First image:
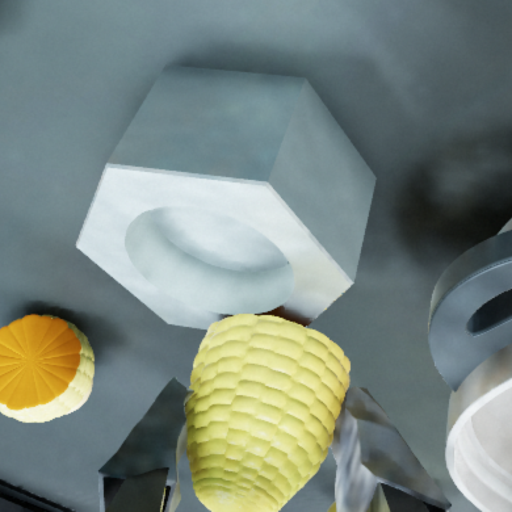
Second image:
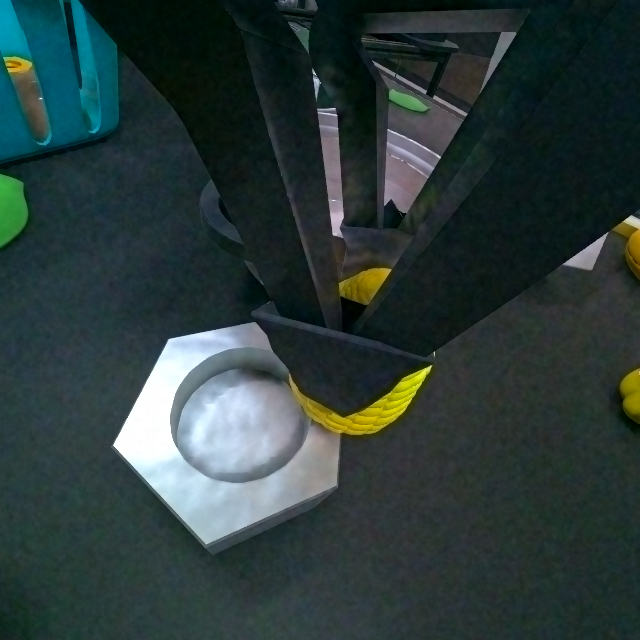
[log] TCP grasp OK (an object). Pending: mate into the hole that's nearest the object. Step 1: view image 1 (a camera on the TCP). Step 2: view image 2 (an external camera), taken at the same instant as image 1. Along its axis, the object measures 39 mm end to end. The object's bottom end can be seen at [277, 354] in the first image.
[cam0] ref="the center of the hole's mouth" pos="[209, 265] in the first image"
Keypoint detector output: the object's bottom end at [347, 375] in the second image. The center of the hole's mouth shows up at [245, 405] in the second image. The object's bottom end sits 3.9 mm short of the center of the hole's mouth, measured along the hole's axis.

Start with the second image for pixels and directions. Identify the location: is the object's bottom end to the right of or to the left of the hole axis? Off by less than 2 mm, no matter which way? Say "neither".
Right
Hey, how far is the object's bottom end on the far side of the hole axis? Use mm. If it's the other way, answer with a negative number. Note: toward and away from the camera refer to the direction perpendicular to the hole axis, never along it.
+18.1
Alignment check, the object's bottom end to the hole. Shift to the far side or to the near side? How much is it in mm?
18.1 mm to the near side
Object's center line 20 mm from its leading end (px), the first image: [256, 431]
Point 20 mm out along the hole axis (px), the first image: [178, 342]
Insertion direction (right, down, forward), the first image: [0.19, -0.74, 0.64]
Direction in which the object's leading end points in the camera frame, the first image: [0.19, -0.75, 0.64]
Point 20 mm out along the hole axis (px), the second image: [247, 370]
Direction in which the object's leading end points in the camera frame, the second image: [-0.22, 0.61, 0.76]
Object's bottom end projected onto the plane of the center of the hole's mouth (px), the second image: [344, 381]
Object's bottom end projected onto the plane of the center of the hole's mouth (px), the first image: [281, 341]
